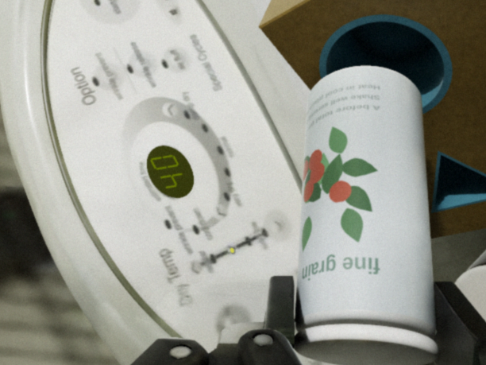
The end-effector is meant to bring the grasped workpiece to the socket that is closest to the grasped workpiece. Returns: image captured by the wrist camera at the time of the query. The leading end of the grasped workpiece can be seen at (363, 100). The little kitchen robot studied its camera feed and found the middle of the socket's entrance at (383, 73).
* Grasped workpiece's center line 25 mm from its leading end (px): (362, 159)
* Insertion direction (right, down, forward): [0.27, -0.76, 0.59]
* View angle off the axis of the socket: 38.7°
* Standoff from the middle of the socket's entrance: 1.16 cm
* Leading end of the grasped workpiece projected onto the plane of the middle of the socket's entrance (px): (368, 80)
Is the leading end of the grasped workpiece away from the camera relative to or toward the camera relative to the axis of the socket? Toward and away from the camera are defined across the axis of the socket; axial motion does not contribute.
Away
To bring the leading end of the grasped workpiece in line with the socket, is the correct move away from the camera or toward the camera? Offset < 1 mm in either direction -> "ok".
Toward
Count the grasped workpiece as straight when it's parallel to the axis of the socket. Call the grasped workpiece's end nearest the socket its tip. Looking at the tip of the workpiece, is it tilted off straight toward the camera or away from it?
Toward
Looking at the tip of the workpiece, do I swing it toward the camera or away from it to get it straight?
Away
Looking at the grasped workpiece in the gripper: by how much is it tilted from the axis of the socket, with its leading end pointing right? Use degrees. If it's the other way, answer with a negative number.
-10.4
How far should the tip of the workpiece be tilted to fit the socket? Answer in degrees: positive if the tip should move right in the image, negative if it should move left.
+10.4°
